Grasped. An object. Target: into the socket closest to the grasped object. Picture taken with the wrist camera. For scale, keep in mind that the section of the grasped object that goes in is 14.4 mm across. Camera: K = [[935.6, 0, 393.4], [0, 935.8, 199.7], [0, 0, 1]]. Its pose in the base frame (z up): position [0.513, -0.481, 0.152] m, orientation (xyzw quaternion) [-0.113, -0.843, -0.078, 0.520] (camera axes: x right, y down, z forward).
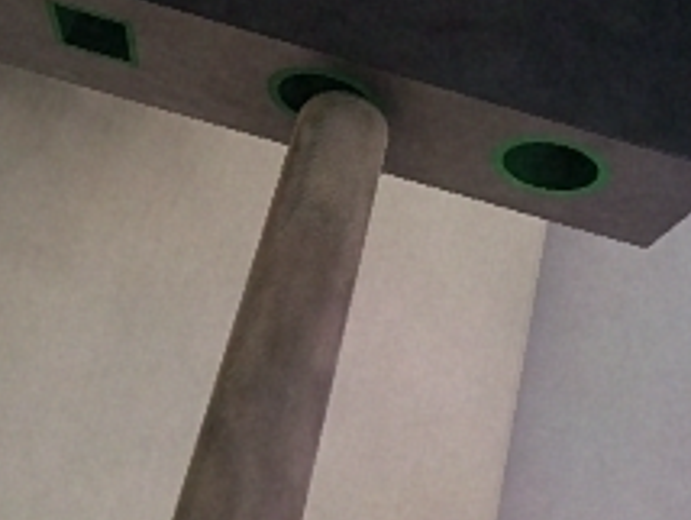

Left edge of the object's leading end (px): (304, 104)
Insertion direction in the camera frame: [0.22, -0.88, 0.42]

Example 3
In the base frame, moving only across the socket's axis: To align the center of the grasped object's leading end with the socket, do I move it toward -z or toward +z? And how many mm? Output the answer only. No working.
-z, 2.9 mm
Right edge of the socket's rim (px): (372, 116)
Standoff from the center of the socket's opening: 1.3 mm

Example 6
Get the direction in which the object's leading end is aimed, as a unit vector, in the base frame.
[-0.81, -0.56, -0.15]

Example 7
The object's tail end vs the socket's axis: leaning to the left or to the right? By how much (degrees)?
0 deg
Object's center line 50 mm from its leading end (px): (269, 402)

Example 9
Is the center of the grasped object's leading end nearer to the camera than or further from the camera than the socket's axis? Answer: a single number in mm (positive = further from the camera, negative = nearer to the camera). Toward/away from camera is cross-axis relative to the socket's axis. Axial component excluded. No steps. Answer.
0.3
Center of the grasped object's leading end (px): (346, 116)

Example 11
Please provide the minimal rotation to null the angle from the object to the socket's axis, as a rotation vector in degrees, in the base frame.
[-6, 6, 11]

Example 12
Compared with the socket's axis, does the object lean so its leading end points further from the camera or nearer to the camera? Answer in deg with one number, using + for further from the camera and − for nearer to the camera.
14

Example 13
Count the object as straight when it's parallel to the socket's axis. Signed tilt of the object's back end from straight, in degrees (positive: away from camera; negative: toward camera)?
-14°
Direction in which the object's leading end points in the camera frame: [0.16, -0.77, 0.62]
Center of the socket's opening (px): (325, 101)

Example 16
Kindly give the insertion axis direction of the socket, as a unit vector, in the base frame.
[-0.69, -0.72, 0.00]
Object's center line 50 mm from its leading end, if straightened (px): (256, 429)
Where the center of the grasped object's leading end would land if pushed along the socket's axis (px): (348, 109)
